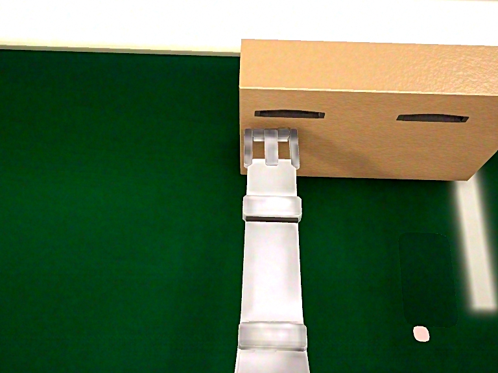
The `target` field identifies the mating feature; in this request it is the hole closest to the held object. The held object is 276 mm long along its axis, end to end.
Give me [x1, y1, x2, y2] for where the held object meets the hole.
[110, 20, 380, 290]
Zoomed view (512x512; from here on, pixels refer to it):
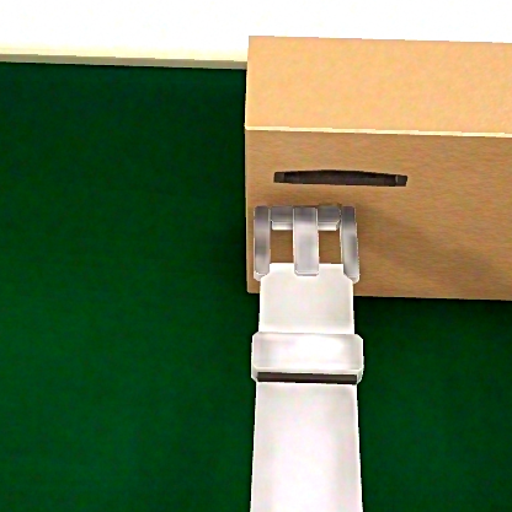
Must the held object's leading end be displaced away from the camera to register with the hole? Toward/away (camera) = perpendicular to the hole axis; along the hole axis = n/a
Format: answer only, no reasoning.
no
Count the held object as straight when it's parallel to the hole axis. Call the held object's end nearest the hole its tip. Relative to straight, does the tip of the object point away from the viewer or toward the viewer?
away
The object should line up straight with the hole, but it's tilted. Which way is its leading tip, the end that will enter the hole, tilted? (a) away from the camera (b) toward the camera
a
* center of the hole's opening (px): [340, 177]
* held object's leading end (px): [305, 206]
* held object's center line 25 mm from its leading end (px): [303, 307]
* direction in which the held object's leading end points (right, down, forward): [0.04, -0.84, 0.55]
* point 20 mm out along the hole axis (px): [340, 269]
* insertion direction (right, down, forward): [0.03, -0.92, 0.39]
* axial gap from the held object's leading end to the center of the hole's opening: 2 mm
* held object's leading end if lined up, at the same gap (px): [340, 185]
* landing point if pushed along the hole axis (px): [305, 198]
